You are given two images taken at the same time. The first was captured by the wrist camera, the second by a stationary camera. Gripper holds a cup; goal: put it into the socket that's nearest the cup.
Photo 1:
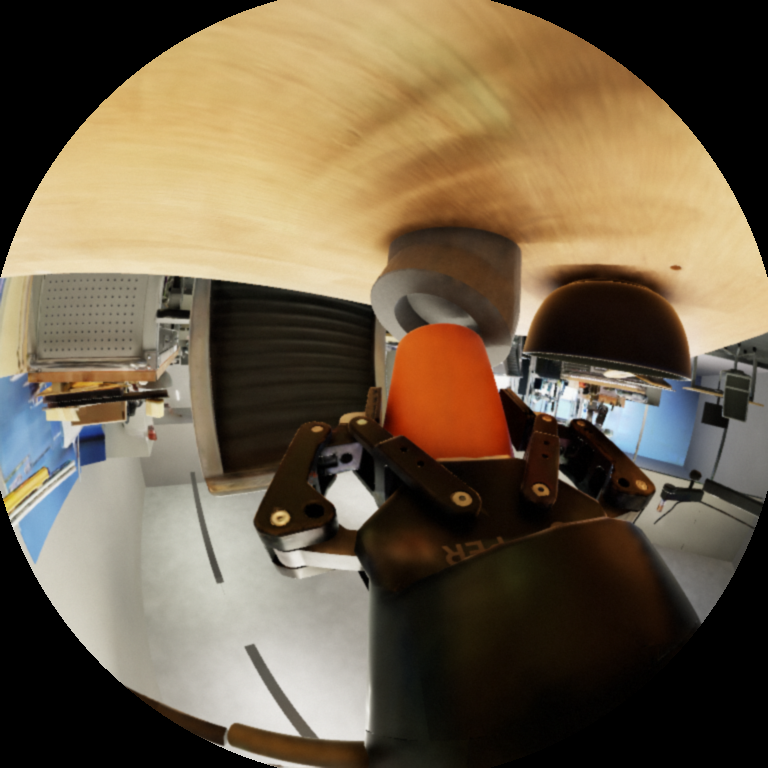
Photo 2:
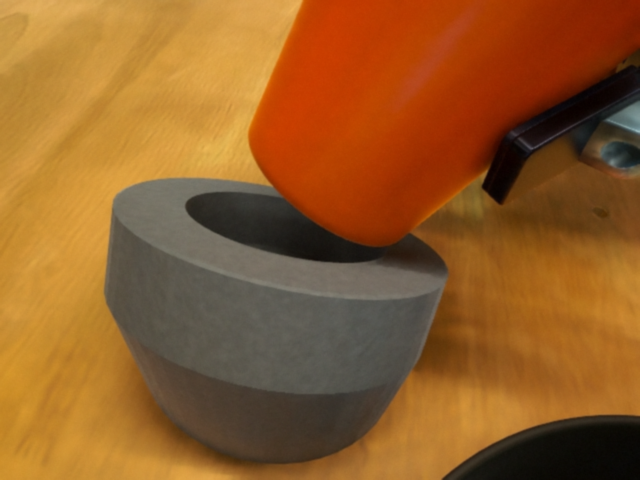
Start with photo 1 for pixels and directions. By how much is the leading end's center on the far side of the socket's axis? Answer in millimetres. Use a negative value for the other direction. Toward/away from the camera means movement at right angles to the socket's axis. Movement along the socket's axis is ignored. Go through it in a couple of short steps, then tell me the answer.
Photo 1: leading end at [440, 346], socket at [436, 327]
Photo 2: leading end at [323, 186], socket at [289, 221]
Let g be the gap along the axis, d the offset away from photo 1's camera, and s the offset to the right in photo 1
s ≈ 7.5 mm
In photo 1 it looks 10.0 mm out along the axis: 0.84 g + 0.54 d - 0.01 s = 10.0
In photo 2 it looks 13.1 mm out along the axis: 0.96 g - 0.18 d - 0.2 s = 13.1
Solving: g = 14.5 mm, d = -3.9 mm
Answer: -3.9
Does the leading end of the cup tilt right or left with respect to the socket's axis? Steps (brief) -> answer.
Leading end at [440, 346]
50 mm back along its center line: [444, 420]
If it were straight, that would be at [407, 413]
The difference has a component of 35.4 px right
At about 1.7 px/mm, that's 35.4 / 1.7 = 20.8 mm
Its tail end leans asin(20.8 / 50) = 25° that way, so its leading end points left
Answer: Left
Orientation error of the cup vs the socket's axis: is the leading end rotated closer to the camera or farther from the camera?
Farther
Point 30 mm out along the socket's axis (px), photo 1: [419, 363]
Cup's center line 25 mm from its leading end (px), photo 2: [373, 121]
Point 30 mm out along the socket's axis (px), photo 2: [310, 129]
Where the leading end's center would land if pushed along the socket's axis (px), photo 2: [312, 229]
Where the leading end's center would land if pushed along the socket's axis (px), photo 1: [448, 329]
